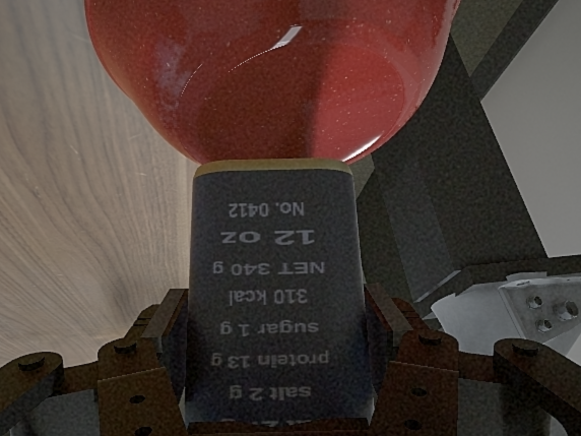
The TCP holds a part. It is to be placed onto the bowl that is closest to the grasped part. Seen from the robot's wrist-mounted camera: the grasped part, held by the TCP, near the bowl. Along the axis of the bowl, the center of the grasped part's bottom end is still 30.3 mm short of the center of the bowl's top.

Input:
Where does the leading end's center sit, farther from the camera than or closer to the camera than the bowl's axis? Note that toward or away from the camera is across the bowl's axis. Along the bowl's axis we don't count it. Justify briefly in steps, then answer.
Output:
Leading end at (271, 195), bowl at (299, 124)
Gap along the axis ≈ 30.3 mm
Pushed straight on, it lands at (260, 128)
Its miss has a component of 3.4 px closer to the camera
Scale that way ≈ 1.51 px/mm
Offset = 3.4 / 1.51 = 2.3 mm
Answer: closer
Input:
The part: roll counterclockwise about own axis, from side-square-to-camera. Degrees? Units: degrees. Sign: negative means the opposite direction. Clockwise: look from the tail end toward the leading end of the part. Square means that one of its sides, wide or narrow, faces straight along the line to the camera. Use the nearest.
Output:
-1
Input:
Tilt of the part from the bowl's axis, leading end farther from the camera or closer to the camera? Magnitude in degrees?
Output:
15° closer
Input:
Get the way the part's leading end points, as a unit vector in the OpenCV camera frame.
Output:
[-0.02, -0.98, 0.20]
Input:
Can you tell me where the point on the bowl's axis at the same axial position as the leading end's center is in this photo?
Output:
(313, 190)
